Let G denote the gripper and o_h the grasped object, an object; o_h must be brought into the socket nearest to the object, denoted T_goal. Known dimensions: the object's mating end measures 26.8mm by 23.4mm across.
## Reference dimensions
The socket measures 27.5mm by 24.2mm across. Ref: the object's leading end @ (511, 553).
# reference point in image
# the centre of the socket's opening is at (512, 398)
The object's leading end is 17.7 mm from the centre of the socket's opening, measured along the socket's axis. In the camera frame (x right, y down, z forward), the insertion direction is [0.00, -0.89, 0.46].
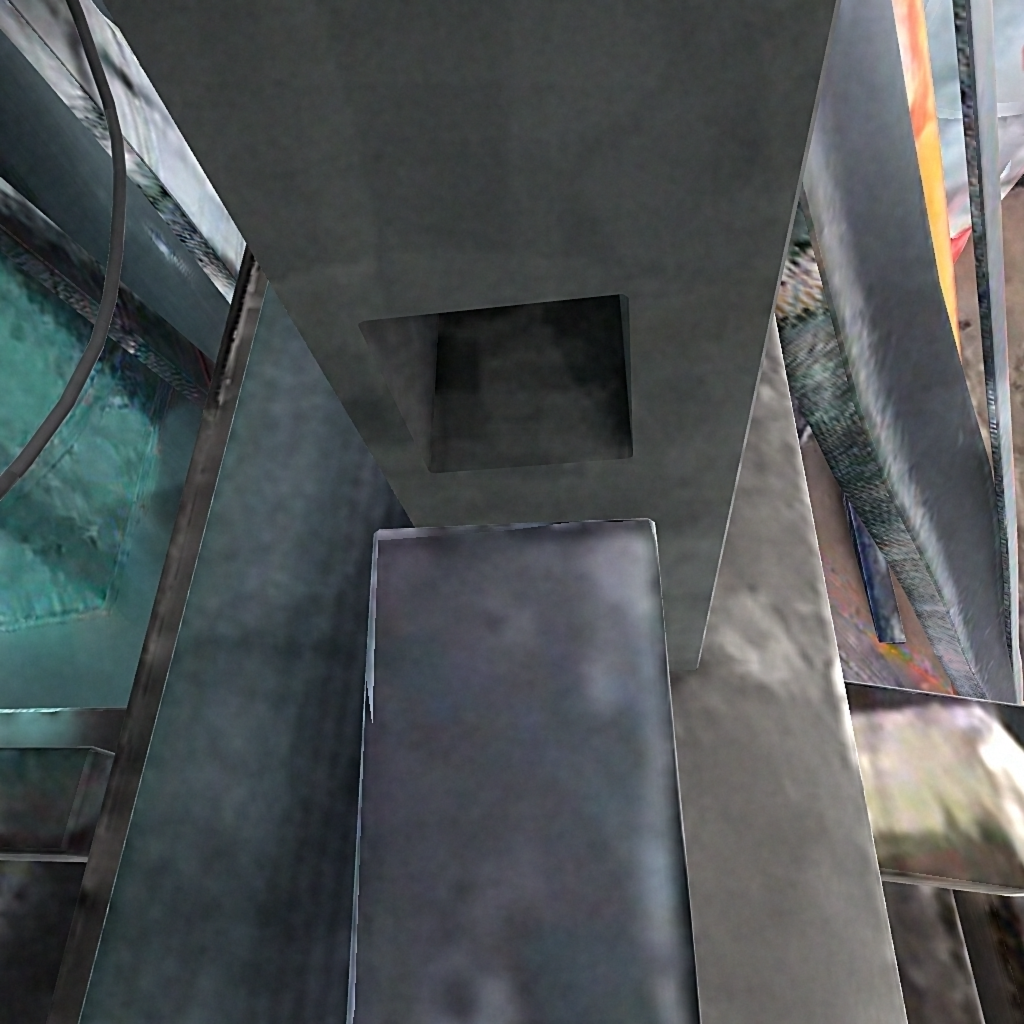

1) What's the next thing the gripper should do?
Tilt the object's tail end 13 degrees toward the viewer, pivoting on its leading end. Roll it 10 degrees anticlockwise, as seen from its tail end. Move the object 1 mm away from the viewer. Then guide it straight in.
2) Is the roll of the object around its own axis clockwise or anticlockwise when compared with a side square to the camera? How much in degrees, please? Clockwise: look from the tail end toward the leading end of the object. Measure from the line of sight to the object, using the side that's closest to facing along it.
clockwise, 1 degree
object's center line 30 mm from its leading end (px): (517, 911)
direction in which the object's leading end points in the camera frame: [-0.02, -0.97, 0.25]
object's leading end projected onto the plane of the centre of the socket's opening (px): (511, 394)
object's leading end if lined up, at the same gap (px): (512, 556)
